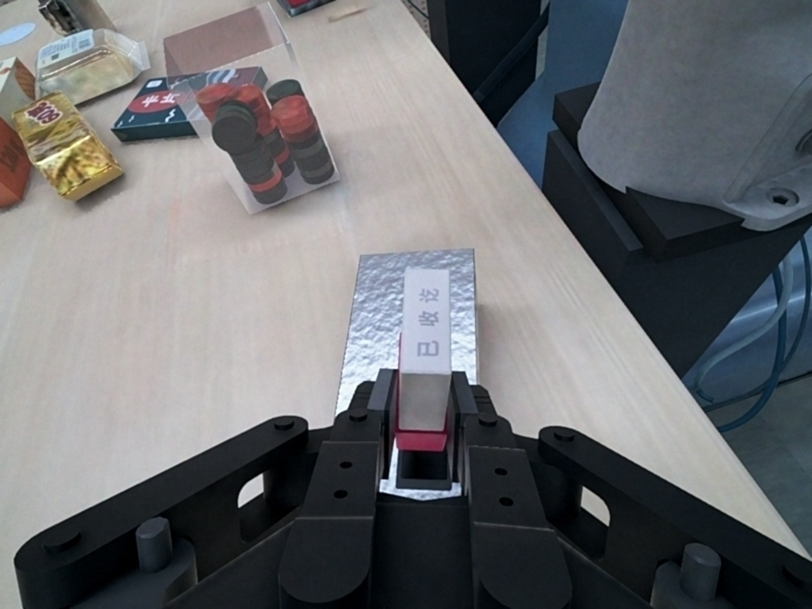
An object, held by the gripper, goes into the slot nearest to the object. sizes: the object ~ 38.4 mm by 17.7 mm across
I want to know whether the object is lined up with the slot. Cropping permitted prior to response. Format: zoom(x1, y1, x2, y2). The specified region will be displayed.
zoom(270, 240, 550, 520)
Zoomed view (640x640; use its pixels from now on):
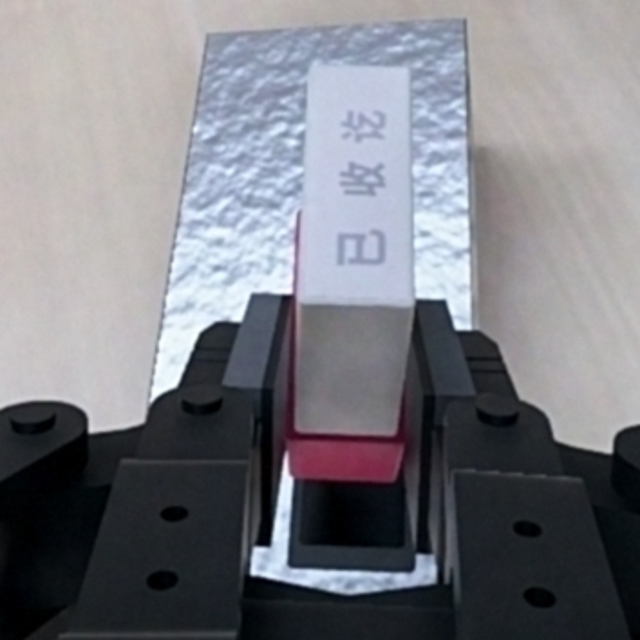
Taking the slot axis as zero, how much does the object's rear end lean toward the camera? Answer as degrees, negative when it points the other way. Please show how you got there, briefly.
Lower end at (344, 367)
50 mm back along its center line: (353, 234)
If it were straight, that would be at (291, 228)
The difference has a component of 26.5 px toward the camera
At about 6.56 px/mm, that's 26.5 / 6.56 = 4.0 mm
Its rear end leans asin(4.0 / 50) = 5° that way, so its lower end points away from the camera
So: +5
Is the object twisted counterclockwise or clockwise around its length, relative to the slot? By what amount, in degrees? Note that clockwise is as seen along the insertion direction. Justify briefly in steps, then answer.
Across its lower end, its midline runs from (293, 365) to (395, 369)
Matched to the slot, that would run from (293, 364) to (395, 370)
So it's rolled about 2° counterclockwise
So: Counterclockwise, 2°
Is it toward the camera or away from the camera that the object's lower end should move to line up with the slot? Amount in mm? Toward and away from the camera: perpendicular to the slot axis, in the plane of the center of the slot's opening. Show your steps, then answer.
Lower end at (344, 367), slot at (355, 435)
Gap along the axis ≈ 21.7 mm
Pushed straight in, it lands at (360, 409)
Its miss has a component of 22.4 px away from the camera
Scale that way ≈ 5.13 px/mm
Offset = 22.4 / 5.13 = 4.4 mm
So: Toward, 4.4 mm
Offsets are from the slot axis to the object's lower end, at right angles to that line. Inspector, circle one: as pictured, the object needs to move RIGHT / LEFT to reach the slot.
Left
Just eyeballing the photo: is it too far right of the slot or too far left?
It's too far right.
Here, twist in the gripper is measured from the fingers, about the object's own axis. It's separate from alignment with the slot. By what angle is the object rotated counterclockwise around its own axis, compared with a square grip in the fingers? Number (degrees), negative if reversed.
0
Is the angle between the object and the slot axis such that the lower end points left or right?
Left
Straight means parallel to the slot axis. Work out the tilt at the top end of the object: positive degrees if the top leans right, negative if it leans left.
+8°
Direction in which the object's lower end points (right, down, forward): [0.00, 0.54, 0.84]
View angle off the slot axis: 19°
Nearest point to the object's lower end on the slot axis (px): (339, 395)
